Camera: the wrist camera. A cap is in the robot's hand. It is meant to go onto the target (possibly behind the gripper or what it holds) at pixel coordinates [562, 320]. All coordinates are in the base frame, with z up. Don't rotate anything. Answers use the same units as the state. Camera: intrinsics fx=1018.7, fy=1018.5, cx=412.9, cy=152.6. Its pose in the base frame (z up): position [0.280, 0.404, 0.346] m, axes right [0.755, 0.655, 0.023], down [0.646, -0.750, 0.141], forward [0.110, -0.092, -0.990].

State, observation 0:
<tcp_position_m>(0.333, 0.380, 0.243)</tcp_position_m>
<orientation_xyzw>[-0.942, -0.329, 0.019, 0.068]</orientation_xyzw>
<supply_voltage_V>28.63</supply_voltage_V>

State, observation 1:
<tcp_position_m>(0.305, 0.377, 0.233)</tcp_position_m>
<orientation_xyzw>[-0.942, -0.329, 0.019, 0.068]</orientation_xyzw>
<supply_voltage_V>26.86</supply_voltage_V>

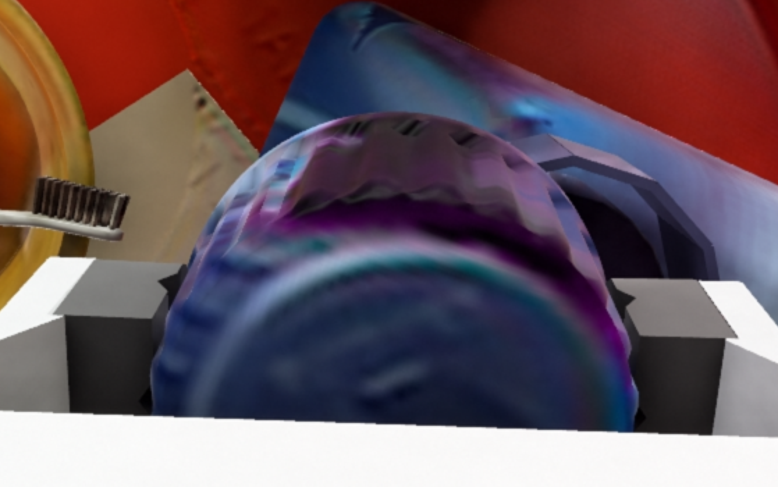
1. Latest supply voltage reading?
26.86 V
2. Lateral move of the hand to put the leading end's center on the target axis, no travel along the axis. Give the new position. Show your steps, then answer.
Now at (0.305, 0.377, 0.233)
Move by (0.019, 0.011, 0.000)
x: 0.305 + 0.019 = 0.324
y: 0.377 + 0.011 = 0.388
z: 0.233 + 0.000 = 0.233
Answer: (0.324, 0.388, 0.233)
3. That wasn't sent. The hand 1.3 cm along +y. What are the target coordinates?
(0.305, 0.390, 0.233)
